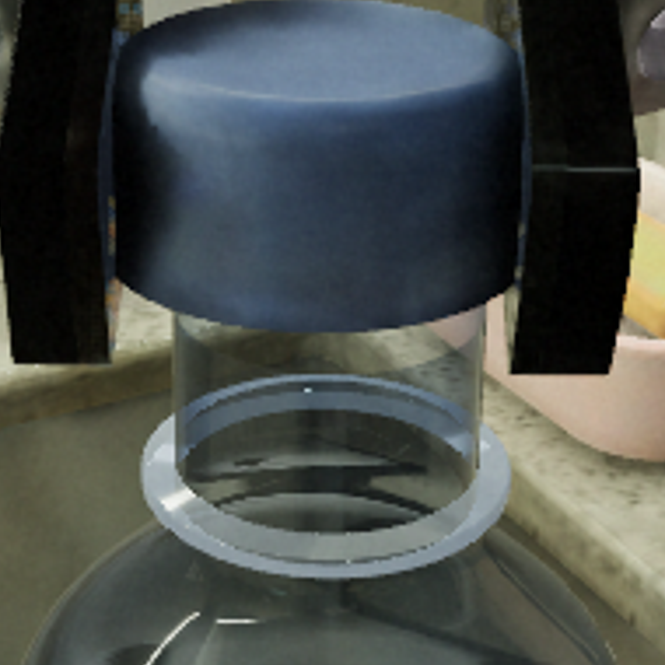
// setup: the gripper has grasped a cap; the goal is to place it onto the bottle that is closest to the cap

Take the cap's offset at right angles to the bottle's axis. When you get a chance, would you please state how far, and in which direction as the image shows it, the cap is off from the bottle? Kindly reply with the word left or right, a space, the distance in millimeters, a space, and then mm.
left 1.2 mm
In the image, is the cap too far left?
Yes
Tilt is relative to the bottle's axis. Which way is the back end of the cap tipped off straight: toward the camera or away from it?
The back end is tipped away from the camera.
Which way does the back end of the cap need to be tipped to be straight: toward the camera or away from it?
The back end needs to be tipped toward the camera.
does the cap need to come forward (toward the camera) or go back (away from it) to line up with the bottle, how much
back, 3.1 mm
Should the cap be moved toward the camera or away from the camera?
away from the camera
